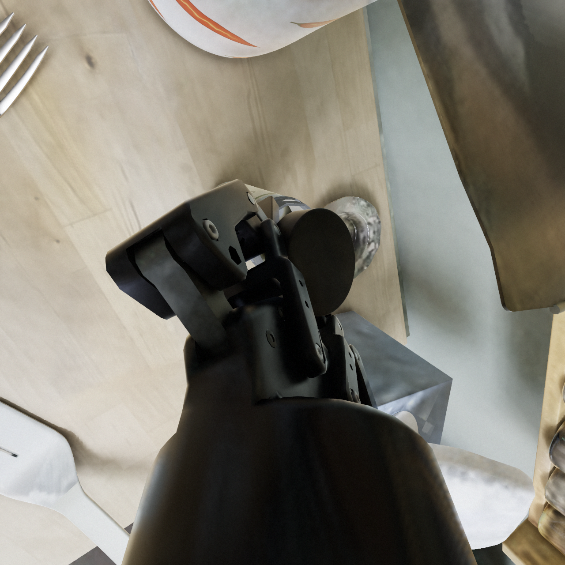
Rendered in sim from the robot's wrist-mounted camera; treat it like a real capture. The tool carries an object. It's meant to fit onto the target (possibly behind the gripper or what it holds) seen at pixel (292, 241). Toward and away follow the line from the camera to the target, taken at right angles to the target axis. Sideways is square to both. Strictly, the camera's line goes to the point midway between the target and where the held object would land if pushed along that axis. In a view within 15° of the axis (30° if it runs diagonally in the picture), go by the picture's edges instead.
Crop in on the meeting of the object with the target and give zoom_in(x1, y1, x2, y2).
zoom_in(160, 110, 370, 320)
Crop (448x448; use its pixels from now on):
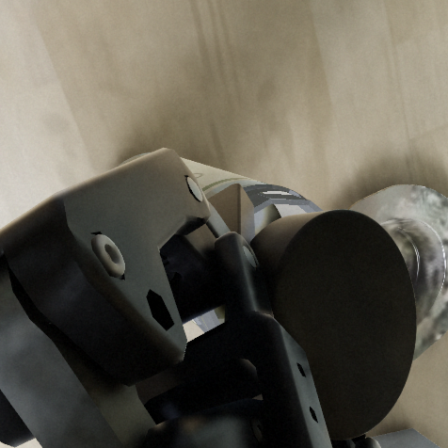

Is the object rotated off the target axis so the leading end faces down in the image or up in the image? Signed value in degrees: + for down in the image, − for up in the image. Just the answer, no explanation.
21

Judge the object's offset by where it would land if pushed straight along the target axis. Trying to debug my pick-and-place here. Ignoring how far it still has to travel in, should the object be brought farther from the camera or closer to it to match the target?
Farther

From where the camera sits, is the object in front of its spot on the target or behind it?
in front

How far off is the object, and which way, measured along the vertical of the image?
7 mm toward the bottom

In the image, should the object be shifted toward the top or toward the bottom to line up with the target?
Toward the top

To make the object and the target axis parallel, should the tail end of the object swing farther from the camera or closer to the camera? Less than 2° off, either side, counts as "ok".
closer

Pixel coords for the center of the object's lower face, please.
(305, 325)

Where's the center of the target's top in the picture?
(282, 280)

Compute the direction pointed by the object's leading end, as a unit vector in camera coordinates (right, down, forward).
[-0.68, -0.04, 0.73]

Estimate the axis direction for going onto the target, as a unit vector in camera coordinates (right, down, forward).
[-0.44, -0.34, 0.83]

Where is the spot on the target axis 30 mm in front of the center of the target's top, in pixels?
(341, 311)

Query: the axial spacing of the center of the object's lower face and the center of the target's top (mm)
28 mm

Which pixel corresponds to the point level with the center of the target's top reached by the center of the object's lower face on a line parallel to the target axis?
(253, 294)
